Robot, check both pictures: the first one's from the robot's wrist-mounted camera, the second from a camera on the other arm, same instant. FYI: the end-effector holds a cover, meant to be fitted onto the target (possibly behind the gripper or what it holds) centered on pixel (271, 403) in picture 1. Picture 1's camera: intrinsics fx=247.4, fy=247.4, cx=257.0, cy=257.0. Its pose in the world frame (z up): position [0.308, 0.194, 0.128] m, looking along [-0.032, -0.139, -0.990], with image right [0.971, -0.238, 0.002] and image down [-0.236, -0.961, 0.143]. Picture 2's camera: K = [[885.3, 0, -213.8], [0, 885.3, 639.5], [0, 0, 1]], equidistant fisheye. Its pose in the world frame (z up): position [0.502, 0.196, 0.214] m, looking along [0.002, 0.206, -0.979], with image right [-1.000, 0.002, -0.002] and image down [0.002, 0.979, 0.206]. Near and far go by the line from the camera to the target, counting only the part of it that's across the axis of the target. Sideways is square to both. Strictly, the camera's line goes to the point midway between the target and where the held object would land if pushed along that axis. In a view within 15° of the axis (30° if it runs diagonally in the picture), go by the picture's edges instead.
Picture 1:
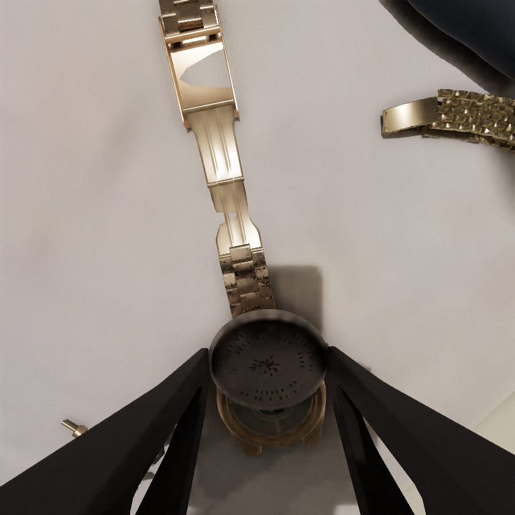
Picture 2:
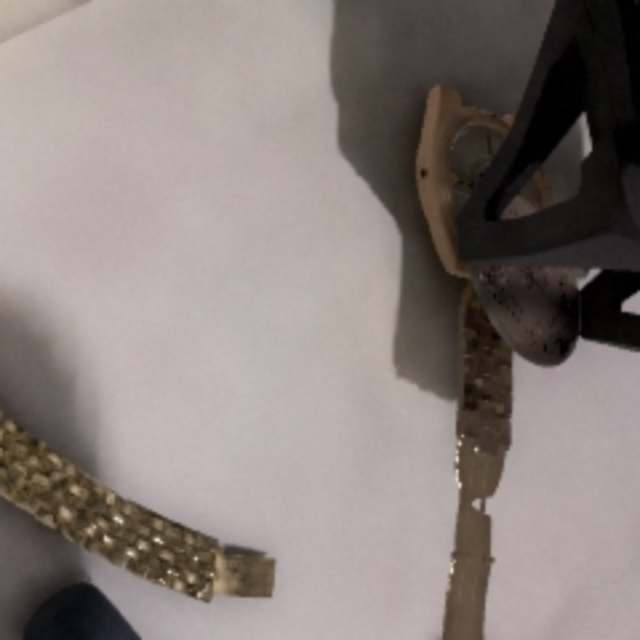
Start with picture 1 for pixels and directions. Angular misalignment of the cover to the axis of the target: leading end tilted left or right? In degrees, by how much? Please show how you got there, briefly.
Leading end at (268, 361)
10 mm back along its center line: (268, 379)
If it were straight, that would be at (269, 375)
The difference has a component of 0.6 px left
At about 2.5 px/mm, that's 0.6 / 2.5 = 0.2 mm
Its rear end leans asin(0.2 / 10) = 1° that way, so its leading end points right
So: 1° right
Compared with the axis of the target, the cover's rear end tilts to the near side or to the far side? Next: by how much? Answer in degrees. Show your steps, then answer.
If it were straight, the cover would be seen about 31° from end-on
It's seen about 41° from end-on
Its rear end leans 41 - 31 = 10° to the far side, so its leading end points to the near side
So: 10° to the far side
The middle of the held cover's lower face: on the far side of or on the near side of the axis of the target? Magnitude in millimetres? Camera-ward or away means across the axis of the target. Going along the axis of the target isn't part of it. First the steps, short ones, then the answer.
Picture 1: leading end at (268, 361), target at (271, 403)
Picture 2: leading end at (524, 276), target at (503, 193)
Let g be the gap along the axis, d the offset away from picture 1's camera, and s the offset to the right in picture 1
s ≈ -0.2 mm
In picture 1 it looks -15.7 mm out along the axis: 0.63 g + 0.78 d = -15.7
In picture 2 it looks 23.7 mm across the axis (down is positive): -0.84 d - 0.54 s = 23.7
Solving: g = 9.9 mm, d = -28.1 mm
So: 28.1 mm to the near side
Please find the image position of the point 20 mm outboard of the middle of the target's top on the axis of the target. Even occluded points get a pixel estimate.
(274, 438)
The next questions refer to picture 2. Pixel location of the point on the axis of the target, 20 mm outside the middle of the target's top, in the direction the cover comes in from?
(548, 180)
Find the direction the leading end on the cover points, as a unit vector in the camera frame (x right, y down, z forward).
[-0.05, -0.05, 1.00]
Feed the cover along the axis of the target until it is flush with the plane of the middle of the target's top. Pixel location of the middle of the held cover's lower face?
(502, 280)
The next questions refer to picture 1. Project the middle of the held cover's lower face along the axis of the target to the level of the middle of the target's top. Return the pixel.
(267, 350)
